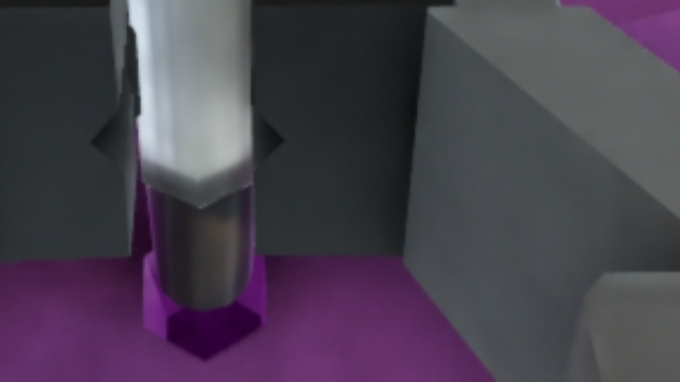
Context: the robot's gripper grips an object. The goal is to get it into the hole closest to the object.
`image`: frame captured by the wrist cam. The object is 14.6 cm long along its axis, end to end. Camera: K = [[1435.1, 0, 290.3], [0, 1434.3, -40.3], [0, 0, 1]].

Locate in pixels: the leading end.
[204, 279]
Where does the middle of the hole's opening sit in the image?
[204, 289]
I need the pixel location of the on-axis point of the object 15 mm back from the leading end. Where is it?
[199, 135]
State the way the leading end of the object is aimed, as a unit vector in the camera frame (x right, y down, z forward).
[-0.02, 0.76, 0.66]
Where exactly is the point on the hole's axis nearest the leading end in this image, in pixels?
[203, 281]
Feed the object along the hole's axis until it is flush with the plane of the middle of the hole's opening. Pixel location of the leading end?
[206, 287]
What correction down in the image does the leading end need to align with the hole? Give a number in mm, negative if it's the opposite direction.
0.1
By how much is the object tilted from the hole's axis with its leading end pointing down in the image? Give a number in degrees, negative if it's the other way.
27
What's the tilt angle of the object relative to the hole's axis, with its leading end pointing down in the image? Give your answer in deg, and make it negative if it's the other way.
27
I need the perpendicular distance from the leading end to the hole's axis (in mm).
0.2
